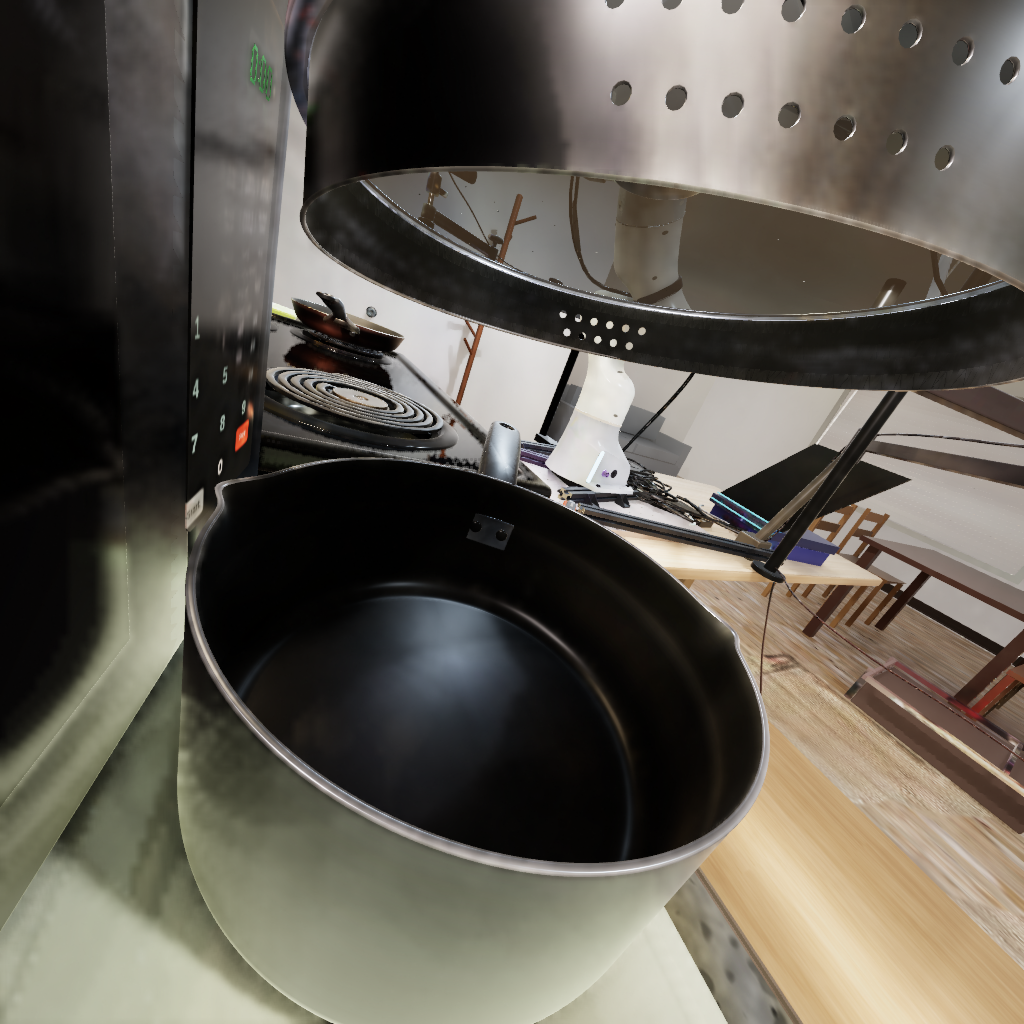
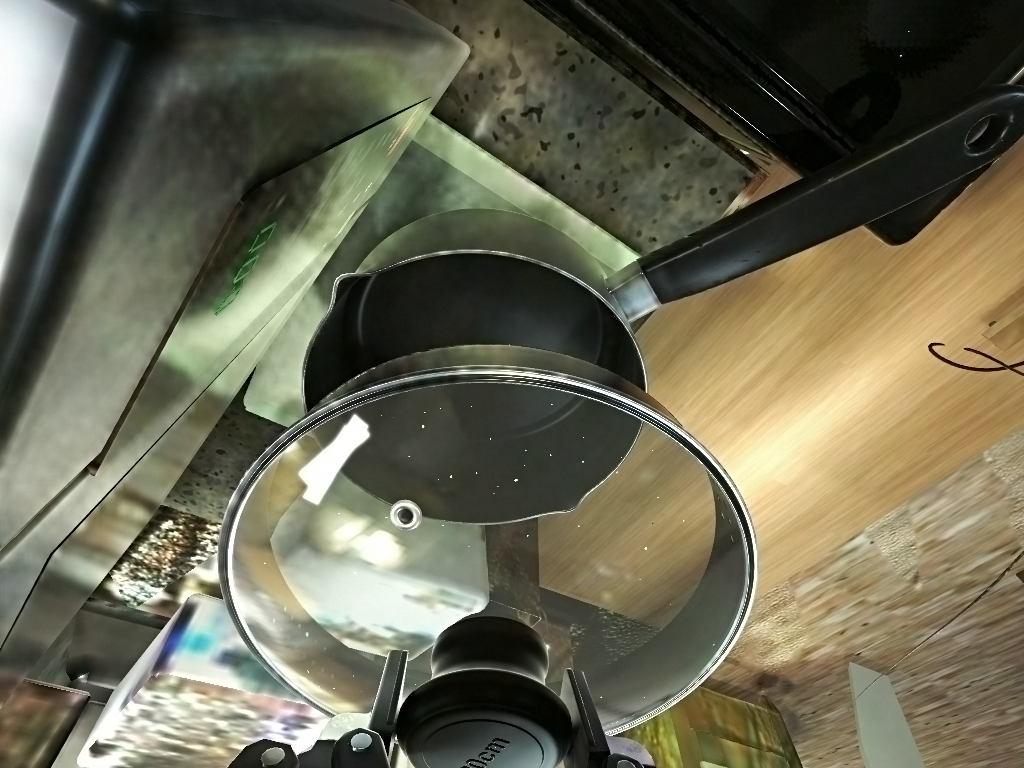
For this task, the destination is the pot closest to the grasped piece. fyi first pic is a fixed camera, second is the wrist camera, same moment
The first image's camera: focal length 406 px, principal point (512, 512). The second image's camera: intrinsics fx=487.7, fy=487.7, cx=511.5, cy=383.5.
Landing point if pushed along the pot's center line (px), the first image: (524, 559)

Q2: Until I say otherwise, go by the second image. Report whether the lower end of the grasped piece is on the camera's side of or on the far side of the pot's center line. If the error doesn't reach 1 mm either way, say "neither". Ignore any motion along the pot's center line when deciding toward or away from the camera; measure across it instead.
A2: neither

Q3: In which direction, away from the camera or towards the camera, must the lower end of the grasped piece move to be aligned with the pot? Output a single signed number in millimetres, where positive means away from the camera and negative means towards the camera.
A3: -0.2
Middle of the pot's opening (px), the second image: (478, 413)

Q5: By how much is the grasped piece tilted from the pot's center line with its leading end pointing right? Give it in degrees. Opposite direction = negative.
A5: +1

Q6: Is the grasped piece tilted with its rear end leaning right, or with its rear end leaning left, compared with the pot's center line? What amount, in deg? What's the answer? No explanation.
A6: Left, 1 deg
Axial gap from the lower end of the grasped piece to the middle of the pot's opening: 95.7 mm
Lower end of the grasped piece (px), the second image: (493, 549)
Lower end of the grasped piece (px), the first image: (621, 331)

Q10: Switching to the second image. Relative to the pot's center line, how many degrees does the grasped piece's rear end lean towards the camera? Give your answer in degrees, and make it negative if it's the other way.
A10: +9

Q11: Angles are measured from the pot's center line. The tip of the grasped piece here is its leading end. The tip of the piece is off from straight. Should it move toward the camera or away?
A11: toward
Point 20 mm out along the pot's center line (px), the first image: (525, 523)
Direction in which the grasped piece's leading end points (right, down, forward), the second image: [0.00, -0.44, 0.90]
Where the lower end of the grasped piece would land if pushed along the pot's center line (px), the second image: (497, 414)
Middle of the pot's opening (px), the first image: (508, 565)

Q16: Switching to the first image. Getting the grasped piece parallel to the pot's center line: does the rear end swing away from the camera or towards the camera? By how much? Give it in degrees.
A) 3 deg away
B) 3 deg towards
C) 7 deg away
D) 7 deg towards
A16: B

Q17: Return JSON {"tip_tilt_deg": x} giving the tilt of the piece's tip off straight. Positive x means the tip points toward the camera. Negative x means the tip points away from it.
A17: {"tip_tilt_deg": 3}

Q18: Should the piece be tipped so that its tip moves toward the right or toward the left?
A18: Its tip should move toward the left.

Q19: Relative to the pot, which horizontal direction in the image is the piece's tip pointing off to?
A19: Right
